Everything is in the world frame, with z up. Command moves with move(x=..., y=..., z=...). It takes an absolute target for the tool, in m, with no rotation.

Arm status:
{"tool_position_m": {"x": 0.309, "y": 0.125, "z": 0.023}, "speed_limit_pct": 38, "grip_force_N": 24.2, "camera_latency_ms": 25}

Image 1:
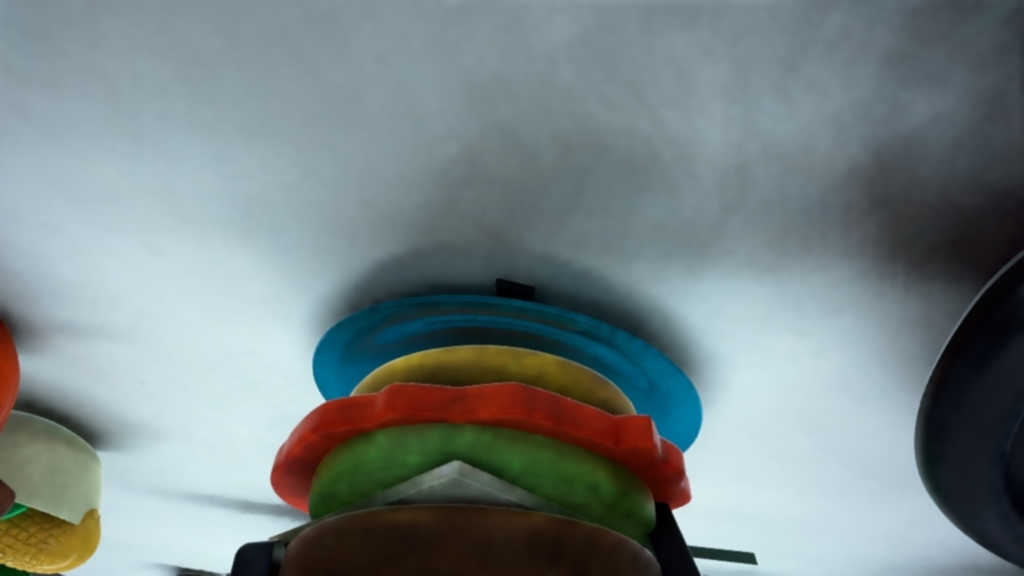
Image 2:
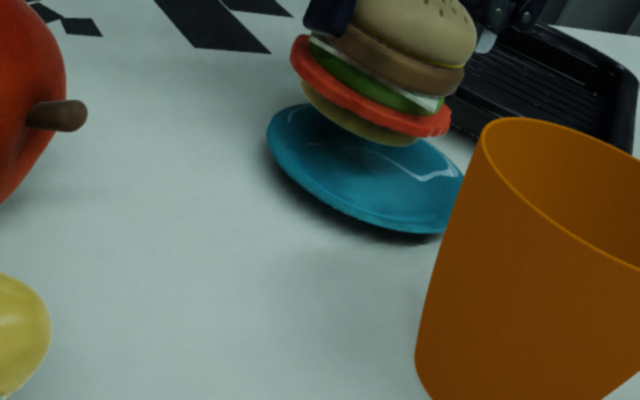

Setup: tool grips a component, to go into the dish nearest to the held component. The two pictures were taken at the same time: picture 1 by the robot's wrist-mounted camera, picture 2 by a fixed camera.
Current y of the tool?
0.125

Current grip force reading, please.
24.2 N

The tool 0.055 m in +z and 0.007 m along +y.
move(x=0.309, y=0.132, z=0.078)
